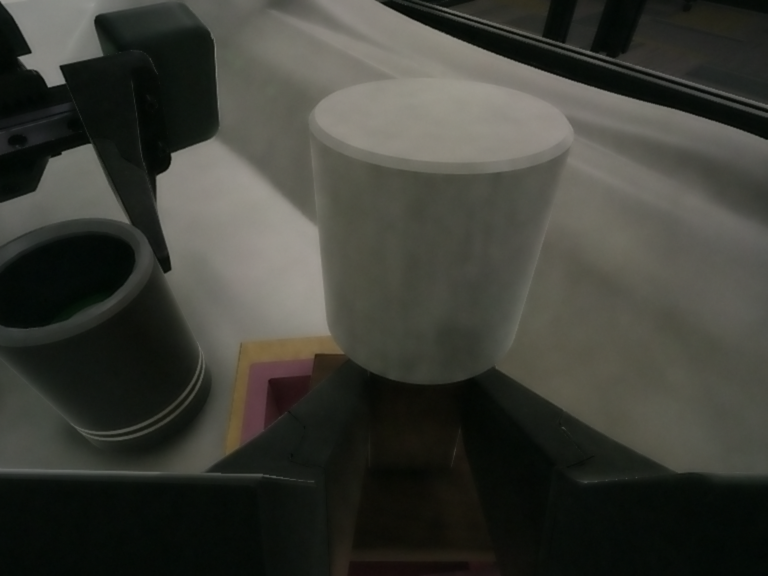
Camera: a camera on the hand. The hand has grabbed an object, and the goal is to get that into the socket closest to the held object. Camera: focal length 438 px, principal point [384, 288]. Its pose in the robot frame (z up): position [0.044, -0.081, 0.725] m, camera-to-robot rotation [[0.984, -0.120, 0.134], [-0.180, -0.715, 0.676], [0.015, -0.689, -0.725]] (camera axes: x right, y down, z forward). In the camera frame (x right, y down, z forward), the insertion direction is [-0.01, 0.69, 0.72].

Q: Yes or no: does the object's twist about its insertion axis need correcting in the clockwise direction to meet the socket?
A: No
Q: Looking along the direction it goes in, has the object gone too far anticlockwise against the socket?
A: No
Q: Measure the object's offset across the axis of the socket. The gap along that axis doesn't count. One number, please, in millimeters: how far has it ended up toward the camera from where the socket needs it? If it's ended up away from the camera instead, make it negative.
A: -1.6 mm
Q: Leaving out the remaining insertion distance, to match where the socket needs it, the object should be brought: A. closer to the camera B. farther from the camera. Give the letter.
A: A
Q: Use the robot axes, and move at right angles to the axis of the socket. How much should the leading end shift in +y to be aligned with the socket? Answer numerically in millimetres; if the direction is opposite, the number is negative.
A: 1.2
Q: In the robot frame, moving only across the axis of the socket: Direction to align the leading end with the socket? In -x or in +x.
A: -x
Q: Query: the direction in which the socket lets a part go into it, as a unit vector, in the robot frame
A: [0.00, 0.00, -1.00]
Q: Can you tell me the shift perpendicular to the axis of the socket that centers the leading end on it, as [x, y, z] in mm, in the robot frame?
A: [-12.4, 1.2, 0.0]
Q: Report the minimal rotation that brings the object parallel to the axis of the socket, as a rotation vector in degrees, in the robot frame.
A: [7, -1, 0]
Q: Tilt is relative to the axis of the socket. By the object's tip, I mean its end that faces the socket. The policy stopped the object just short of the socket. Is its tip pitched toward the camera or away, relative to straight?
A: Its tip is pitched toward the camera.
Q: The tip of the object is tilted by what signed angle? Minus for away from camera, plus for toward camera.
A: +7°
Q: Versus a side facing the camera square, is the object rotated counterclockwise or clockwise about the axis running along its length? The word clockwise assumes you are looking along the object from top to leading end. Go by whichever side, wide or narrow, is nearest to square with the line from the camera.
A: Counterclockwise
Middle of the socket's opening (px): [364, 459]
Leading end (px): [407, 447]
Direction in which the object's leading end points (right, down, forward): [-0.02, 0.77, 0.64]
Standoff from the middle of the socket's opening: 5.8 mm
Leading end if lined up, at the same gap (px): [364, 451]
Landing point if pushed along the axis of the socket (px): [406, 455]
